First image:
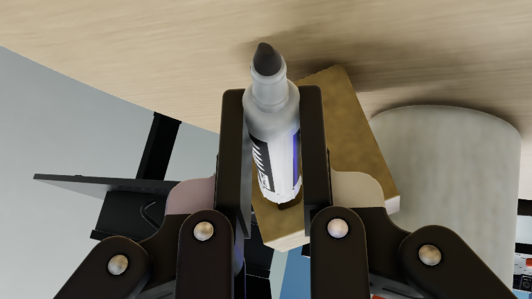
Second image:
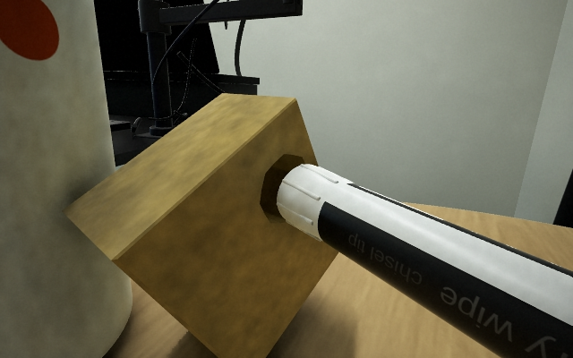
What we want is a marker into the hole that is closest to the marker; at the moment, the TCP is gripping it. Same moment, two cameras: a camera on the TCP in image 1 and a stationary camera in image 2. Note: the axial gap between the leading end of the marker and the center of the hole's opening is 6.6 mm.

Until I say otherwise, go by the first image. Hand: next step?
Tilt the marker's tail end 12 deg left, pivoting on its leading end. Then push it straight in.
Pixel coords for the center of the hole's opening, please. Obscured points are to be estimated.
[282, 185]
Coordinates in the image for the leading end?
[280, 183]
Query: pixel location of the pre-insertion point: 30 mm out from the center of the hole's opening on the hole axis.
[266, 168]
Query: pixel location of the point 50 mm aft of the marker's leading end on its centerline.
[276, 148]
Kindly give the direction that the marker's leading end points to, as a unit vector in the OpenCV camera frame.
[0.05, 0.32, 0.95]
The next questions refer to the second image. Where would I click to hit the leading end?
[301, 193]
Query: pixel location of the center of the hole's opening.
[286, 189]
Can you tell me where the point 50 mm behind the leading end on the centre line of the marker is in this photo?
[464, 278]
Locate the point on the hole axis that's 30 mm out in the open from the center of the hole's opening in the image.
[370, 215]
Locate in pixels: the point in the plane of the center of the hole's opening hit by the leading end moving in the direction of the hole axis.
[286, 188]
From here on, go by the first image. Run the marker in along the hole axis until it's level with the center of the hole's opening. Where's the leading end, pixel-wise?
[283, 186]
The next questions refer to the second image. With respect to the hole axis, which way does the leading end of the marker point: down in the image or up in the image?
up
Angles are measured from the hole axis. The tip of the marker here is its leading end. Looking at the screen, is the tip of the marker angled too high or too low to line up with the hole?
Too high
